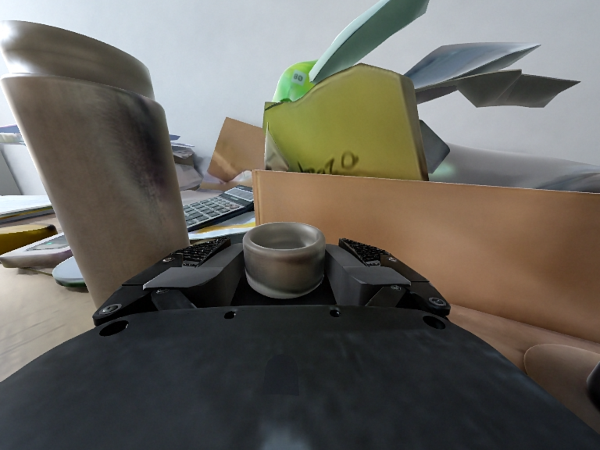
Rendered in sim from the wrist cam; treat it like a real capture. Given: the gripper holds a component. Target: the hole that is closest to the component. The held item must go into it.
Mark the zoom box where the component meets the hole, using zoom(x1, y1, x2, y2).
zoom(210, 210, 360, 360)
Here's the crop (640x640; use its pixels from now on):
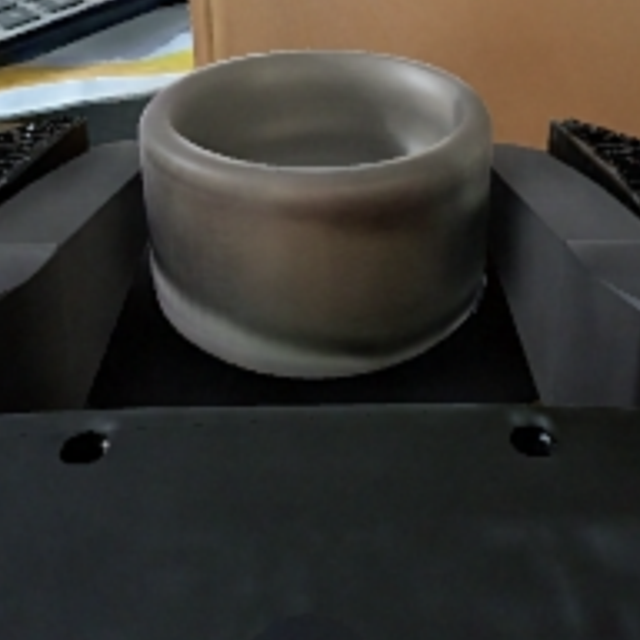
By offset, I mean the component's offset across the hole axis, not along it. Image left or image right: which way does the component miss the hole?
Image left
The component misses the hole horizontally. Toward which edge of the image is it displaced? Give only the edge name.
left
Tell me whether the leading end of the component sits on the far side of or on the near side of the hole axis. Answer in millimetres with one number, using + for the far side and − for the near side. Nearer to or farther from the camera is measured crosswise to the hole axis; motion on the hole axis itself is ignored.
-4.9
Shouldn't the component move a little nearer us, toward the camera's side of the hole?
No
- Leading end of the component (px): (321, 274)
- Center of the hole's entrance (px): (326, 266)
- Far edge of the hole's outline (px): (325, 190)
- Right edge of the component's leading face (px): (473, 269)
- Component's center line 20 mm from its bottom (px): (320, 181)
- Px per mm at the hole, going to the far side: 2.8
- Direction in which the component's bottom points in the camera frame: [-0.02, 0.94, 0.33]
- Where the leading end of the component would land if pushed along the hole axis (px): (321, 280)
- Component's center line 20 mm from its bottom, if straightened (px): (320, 181)
